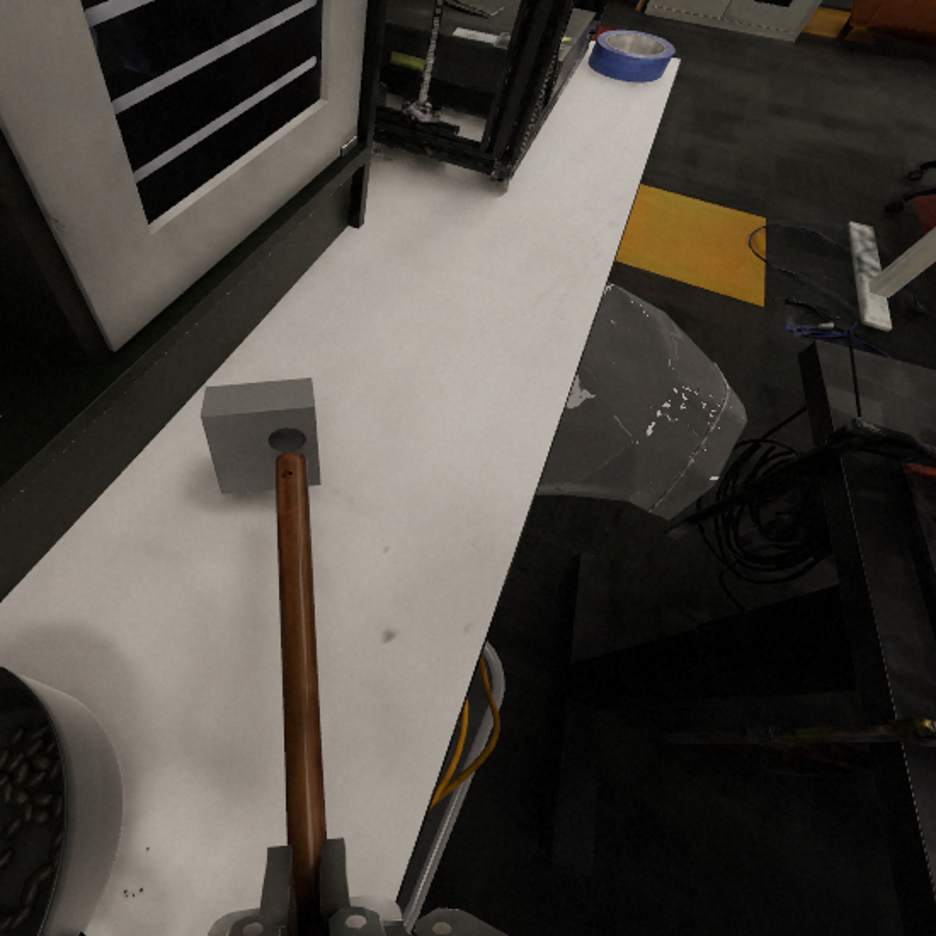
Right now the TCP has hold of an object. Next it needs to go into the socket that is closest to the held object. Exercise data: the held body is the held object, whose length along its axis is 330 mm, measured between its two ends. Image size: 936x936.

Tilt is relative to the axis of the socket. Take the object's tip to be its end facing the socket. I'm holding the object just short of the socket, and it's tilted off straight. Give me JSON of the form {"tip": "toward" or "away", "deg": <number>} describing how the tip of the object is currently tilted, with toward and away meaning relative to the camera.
{"tip": "toward", "deg": 7.2}
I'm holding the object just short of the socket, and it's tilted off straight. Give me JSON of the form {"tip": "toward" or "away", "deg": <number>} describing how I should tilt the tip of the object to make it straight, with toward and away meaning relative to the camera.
{"tip": "away", "deg": 7.2}
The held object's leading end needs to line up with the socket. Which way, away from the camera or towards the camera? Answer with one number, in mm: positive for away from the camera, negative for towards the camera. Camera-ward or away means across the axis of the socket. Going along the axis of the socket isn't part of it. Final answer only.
6.8
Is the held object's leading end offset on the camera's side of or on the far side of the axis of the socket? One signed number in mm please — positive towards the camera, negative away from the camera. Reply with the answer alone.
6.8
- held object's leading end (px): (291, 457)
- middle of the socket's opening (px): (287, 440)
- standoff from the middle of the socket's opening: 22.4 mm
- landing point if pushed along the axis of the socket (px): (289, 430)
